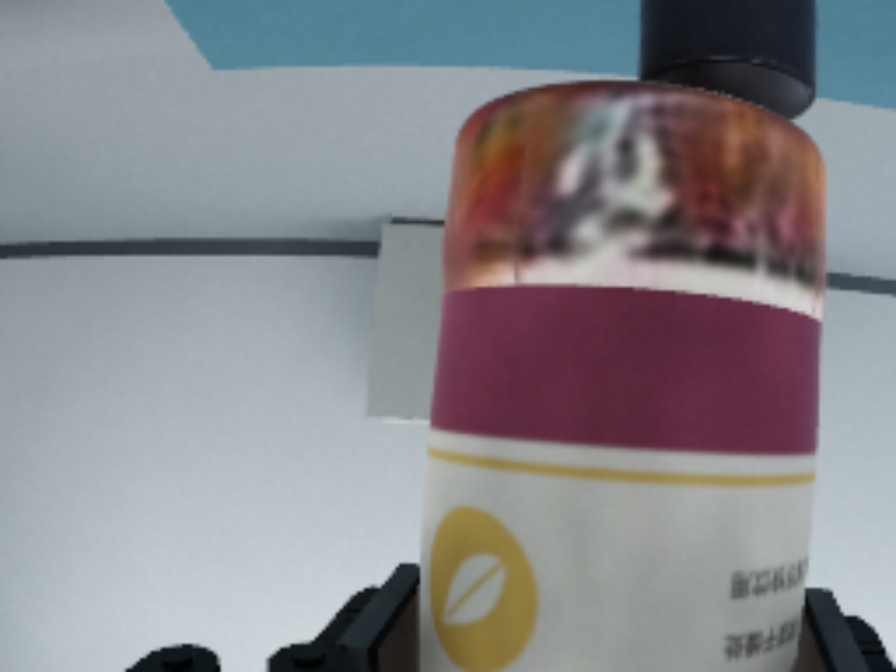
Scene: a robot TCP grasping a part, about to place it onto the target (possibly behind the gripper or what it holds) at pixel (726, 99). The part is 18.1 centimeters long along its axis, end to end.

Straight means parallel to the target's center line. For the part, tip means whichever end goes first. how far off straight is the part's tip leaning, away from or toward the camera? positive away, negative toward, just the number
-4°
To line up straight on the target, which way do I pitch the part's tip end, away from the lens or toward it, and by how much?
Away from the lens, 4°
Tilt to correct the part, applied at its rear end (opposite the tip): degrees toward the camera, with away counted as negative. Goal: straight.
4°
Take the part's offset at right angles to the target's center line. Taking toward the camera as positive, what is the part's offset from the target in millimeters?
-5 mm
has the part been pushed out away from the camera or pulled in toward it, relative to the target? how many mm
pushed out away from the camera, 5 mm
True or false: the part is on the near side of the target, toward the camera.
False
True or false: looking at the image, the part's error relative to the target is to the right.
False
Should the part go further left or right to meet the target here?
right
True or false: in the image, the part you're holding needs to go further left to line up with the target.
False
